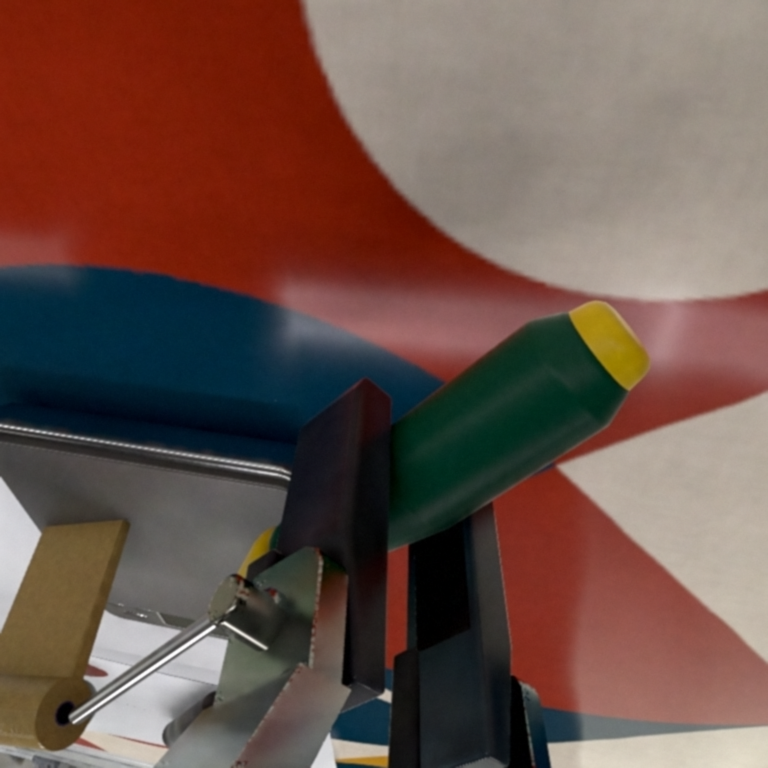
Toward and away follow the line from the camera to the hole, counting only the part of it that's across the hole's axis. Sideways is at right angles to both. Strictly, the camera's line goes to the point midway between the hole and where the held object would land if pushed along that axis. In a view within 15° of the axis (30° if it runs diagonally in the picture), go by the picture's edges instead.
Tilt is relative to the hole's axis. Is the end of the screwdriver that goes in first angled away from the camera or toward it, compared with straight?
away
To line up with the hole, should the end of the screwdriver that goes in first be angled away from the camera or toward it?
toward
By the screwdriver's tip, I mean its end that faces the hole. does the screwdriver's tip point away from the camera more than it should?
yes
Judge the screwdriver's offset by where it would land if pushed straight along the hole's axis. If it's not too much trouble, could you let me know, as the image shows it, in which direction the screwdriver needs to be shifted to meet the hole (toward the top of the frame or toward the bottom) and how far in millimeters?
Toward the top of the frame, 0.6 mm
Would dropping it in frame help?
No
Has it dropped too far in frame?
Yes
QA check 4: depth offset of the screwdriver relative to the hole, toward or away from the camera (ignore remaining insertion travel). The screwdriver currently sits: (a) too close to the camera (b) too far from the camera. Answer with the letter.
a
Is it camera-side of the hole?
Yes.
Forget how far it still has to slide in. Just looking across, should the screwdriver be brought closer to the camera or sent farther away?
farther away
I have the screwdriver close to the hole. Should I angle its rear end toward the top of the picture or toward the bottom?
Bottom
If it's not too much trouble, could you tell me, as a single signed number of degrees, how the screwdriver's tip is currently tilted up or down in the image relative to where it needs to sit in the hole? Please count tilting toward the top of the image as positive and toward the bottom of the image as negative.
-21°
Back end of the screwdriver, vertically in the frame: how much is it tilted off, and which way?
21°, up
